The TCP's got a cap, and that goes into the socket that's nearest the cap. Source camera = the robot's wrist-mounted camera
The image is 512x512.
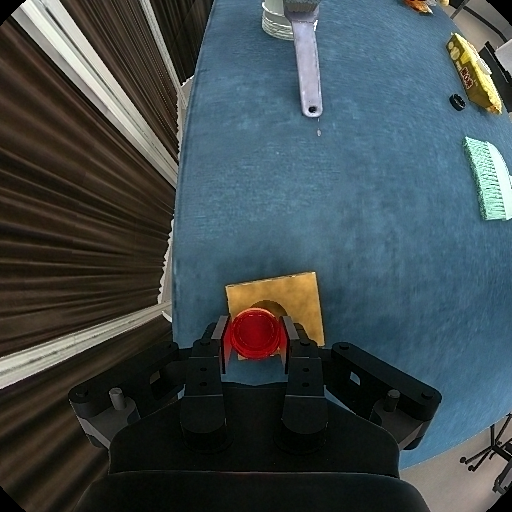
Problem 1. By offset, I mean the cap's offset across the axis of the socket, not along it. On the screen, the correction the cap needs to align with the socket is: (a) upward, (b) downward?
(b) downward
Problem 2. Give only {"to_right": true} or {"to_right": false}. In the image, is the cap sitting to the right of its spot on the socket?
{"to_right": false}
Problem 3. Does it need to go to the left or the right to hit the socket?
right
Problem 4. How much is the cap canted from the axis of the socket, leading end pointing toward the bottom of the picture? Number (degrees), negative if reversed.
0
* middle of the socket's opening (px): (266, 322)
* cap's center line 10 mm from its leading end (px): (255, 334)
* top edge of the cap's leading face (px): (255, 307)
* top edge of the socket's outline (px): (266, 300)
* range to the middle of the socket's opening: 19.1 cm
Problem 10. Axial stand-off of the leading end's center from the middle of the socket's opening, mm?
Hard to tell from nearly end-on: probably 15 to 35 mm. A side view would help.
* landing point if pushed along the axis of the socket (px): (255, 320)
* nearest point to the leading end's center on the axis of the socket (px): (268, 332)
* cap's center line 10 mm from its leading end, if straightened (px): (255, 334)
